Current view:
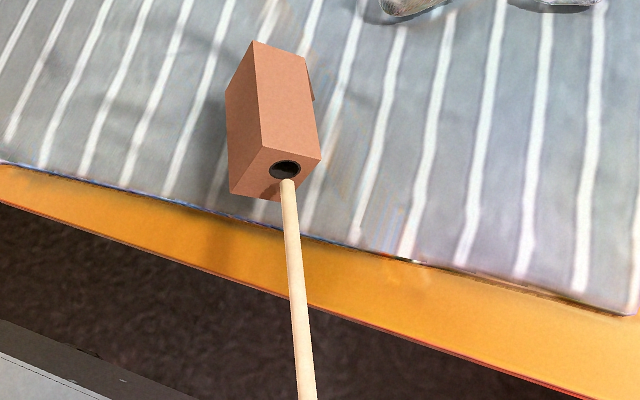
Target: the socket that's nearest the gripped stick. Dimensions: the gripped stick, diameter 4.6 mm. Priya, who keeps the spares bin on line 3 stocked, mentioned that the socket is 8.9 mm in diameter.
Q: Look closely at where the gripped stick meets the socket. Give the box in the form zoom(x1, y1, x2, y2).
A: zoom(220, 120, 360, 260)
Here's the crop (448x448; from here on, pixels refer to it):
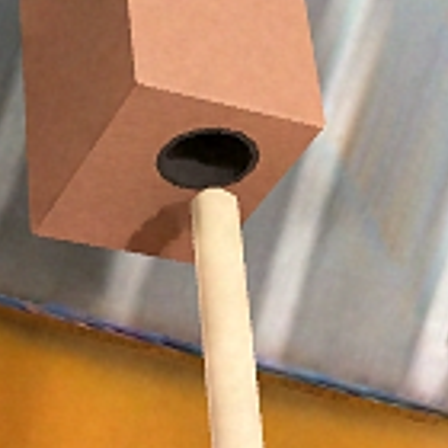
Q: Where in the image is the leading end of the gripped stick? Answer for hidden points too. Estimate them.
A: x=213, y=195
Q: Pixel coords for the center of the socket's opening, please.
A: x=207, y=159
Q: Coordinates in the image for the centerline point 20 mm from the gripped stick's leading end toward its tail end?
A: x=230, y=370
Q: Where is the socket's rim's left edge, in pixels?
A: x=162, y=165
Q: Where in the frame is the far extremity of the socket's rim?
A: x=210, y=185
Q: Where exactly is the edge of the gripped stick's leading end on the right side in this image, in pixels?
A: x=236, y=192
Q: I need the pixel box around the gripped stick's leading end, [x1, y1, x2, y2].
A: [190, 181, 236, 208]
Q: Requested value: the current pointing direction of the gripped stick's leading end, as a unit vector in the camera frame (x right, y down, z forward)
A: [-0.11, -0.83, 0.55]
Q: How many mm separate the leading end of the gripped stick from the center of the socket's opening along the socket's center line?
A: 3.0 mm
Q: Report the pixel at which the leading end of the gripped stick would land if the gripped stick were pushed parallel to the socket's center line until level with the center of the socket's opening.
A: x=210, y=171
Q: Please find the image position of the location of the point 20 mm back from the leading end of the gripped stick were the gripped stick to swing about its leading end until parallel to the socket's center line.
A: x=234, y=370
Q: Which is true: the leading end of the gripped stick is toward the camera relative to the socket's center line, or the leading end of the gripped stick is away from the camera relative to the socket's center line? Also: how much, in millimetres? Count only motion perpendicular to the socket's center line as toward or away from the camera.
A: Away, 1.9 mm
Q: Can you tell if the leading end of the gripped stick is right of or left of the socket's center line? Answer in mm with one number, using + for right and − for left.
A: +0.1
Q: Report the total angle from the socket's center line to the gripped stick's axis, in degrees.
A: 1.3 deg
